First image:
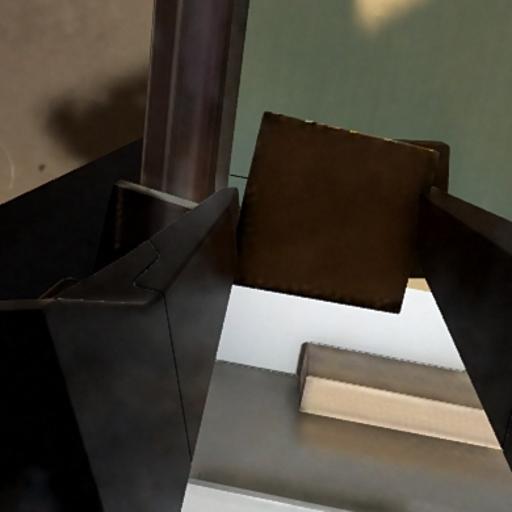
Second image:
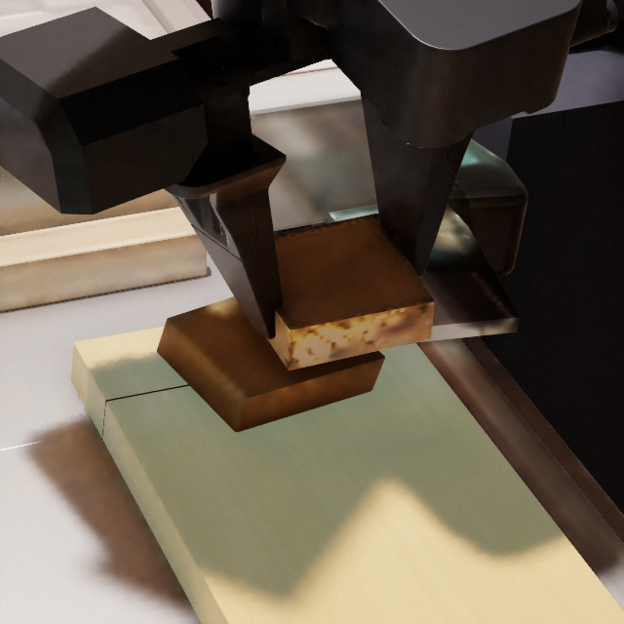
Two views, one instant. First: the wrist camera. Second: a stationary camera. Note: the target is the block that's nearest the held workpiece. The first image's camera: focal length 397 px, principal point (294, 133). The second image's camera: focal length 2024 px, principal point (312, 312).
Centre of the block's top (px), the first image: (371, 211)
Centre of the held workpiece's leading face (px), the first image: (322, 202)
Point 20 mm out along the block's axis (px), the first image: (380, 241)
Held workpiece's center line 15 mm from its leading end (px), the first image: (326, 225)
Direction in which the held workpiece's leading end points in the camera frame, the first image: [0.00, -0.22, 0.98]
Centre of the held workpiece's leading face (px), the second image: (331, 312)
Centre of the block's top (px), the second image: (275, 336)
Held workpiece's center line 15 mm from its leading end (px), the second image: (332, 270)
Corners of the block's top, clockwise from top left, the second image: (164, 316), (295, 273), (387, 355), (252, 404)
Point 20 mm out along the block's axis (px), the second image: (280, 279)
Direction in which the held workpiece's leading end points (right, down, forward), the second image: [-0.01, 0.80, 0.60]
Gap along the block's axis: 7.5 mm
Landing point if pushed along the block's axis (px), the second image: (329, 332)
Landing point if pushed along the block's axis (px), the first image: (322, 193)

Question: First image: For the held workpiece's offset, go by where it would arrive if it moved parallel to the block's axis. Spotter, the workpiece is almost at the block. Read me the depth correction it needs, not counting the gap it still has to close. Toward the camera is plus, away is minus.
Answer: -8.2 mm

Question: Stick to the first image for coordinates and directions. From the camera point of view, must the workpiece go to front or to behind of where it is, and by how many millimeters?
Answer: To behind, 8.2 mm

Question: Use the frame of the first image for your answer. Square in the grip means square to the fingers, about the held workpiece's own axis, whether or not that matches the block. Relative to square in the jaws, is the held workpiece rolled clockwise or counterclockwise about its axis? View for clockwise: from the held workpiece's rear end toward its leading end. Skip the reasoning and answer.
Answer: Clockwise

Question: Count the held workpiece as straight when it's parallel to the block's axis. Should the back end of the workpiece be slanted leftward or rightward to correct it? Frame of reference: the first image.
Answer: It should be slanted leftward.

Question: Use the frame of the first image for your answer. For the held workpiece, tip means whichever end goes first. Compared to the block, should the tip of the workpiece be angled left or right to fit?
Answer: Right.

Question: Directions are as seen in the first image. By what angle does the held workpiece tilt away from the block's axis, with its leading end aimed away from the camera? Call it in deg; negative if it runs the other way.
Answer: -2

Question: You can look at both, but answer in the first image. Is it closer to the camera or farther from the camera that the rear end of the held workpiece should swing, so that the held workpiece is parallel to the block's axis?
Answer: Closer

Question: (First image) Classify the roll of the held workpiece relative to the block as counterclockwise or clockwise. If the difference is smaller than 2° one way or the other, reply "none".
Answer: Clockwise

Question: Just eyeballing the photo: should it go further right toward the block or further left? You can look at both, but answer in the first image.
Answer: It should go further right.

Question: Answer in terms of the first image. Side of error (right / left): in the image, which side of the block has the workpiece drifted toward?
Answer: Left

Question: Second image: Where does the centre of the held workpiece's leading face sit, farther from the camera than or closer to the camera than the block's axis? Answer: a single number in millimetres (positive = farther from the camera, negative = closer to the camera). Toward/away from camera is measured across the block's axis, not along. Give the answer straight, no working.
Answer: +4.2

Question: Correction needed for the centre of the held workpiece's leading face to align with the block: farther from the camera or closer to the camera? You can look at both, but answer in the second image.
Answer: Closer

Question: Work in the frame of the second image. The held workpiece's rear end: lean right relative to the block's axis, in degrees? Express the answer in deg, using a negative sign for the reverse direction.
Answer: -4

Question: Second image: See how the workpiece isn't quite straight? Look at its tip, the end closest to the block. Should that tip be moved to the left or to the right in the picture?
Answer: Left

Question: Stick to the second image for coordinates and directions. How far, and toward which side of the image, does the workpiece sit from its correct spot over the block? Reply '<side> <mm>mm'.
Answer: right 15.4mm

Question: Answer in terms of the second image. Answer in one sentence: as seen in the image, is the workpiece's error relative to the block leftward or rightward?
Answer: Its error is rightward.
